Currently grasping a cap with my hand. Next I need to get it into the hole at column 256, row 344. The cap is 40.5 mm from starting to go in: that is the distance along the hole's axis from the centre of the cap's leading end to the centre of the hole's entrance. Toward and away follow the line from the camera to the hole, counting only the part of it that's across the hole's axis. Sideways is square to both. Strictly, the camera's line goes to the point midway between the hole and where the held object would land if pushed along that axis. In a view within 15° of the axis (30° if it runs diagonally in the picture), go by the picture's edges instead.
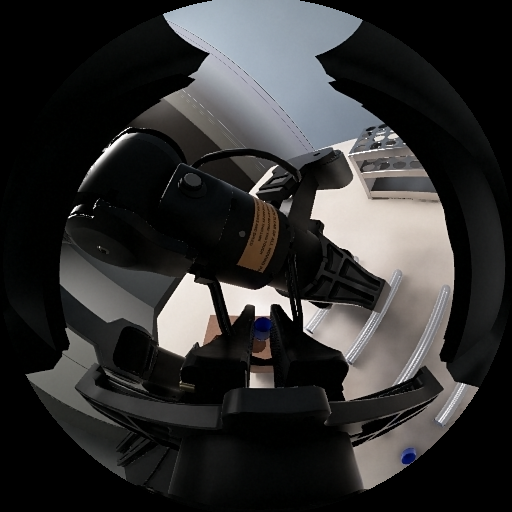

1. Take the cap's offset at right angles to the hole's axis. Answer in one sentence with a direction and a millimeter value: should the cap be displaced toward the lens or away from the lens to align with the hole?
It should be displaced 11 mm away from the lens.
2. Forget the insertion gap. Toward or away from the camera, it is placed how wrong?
Too much toward the camera
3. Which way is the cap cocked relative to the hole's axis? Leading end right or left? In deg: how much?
left, 15 deg
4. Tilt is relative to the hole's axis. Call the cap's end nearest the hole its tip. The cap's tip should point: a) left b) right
b
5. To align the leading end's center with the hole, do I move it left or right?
left
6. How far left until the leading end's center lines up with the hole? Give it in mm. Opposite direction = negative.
8
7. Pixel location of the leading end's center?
[262, 335]
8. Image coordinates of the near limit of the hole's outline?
[261, 351]
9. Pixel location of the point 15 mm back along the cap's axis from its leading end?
[263, 325]
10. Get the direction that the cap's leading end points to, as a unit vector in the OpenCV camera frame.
[-0.02, 0.78, 0.62]
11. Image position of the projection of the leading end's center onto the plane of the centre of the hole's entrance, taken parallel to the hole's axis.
[270, 349]
